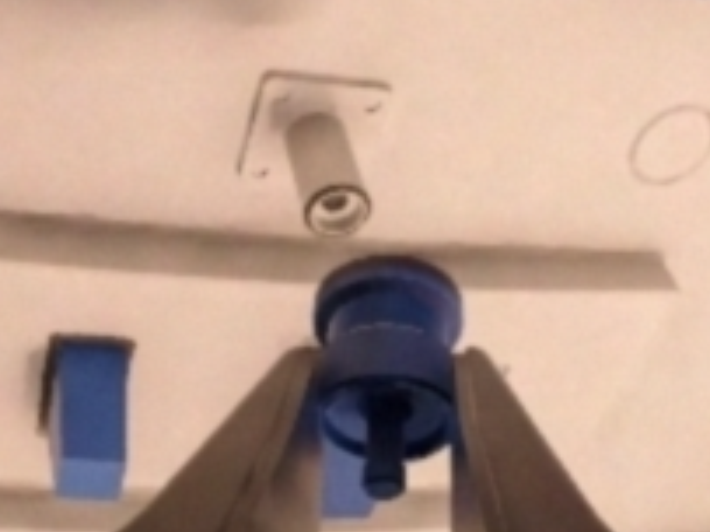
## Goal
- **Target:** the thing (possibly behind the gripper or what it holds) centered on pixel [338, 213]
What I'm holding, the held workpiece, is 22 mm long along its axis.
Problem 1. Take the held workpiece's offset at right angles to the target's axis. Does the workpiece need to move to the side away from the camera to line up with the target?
Yes

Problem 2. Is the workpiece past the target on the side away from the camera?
No

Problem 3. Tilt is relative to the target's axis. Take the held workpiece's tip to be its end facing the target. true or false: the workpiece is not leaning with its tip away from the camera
false

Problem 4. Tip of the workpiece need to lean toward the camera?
Yes

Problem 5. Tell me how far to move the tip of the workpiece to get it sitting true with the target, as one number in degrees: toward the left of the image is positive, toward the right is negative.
14°

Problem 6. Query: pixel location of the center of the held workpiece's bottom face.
(388, 303)

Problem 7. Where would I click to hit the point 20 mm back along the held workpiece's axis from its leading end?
(384, 469)

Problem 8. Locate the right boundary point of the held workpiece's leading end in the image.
(462, 293)

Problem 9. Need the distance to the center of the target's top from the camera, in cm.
13.2 cm

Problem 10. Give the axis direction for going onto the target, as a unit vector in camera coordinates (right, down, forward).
[-0.23, -0.49, 0.84]

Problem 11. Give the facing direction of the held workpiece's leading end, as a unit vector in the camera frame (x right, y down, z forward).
[0.03, -0.49, 0.87]

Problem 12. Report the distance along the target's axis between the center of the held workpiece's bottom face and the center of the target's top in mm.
25 mm

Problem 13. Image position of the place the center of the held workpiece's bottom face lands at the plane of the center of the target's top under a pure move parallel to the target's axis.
(337, 151)

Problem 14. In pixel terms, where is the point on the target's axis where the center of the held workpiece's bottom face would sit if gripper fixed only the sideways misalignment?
(386, 366)

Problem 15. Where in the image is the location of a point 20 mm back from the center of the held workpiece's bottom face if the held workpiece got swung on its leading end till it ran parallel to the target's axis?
(443, 465)
